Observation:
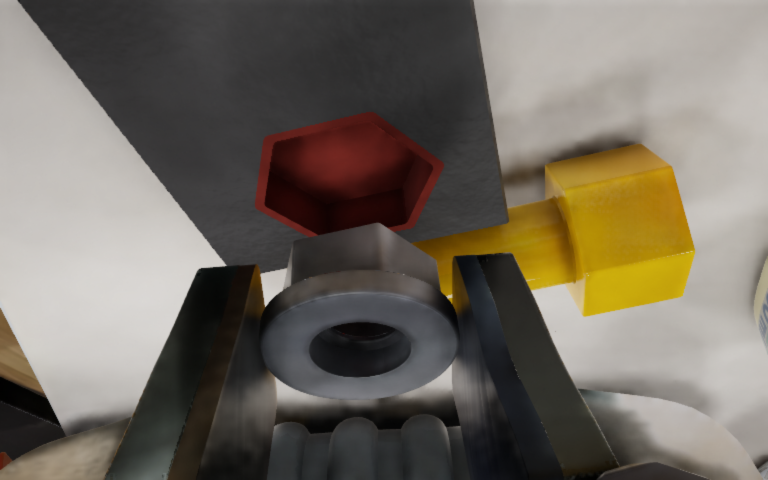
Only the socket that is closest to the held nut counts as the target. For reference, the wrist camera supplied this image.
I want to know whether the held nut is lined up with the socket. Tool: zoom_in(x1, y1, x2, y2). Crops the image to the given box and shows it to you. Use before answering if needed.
zoom_in(190, 90, 540, 440)
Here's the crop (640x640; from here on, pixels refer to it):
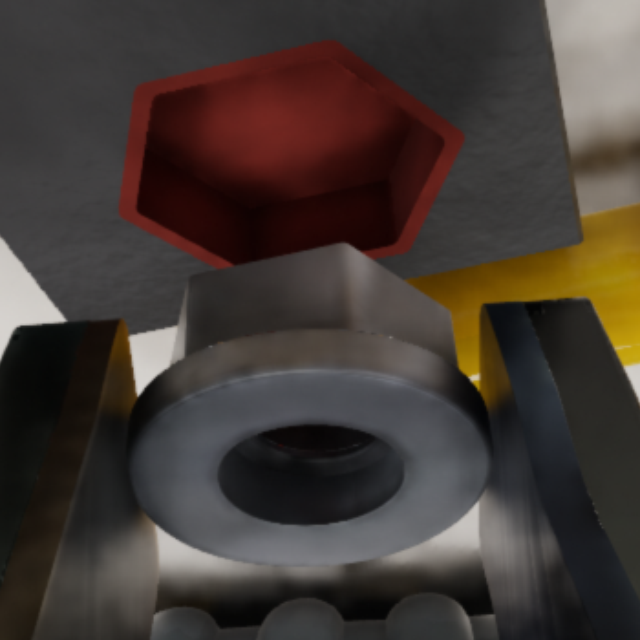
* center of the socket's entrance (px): [284, 175]
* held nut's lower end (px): [305, 337]
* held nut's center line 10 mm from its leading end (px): [309, 455]
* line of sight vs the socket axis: 49°
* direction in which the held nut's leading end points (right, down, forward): [-0.06, -0.75, 0.66]
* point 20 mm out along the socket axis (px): [296, 403]
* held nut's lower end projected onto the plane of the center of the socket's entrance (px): [297, 199]
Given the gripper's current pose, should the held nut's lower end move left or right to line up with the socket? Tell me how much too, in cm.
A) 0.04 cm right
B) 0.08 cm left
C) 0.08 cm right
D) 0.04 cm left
B
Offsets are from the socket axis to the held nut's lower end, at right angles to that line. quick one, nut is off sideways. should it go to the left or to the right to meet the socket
to the left
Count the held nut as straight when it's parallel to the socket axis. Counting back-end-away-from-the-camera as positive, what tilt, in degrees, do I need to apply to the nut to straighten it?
5 degrees
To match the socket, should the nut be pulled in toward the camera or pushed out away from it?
Pulled in
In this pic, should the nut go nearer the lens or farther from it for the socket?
Nearer
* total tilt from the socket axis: 5°
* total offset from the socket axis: 0.29 cm
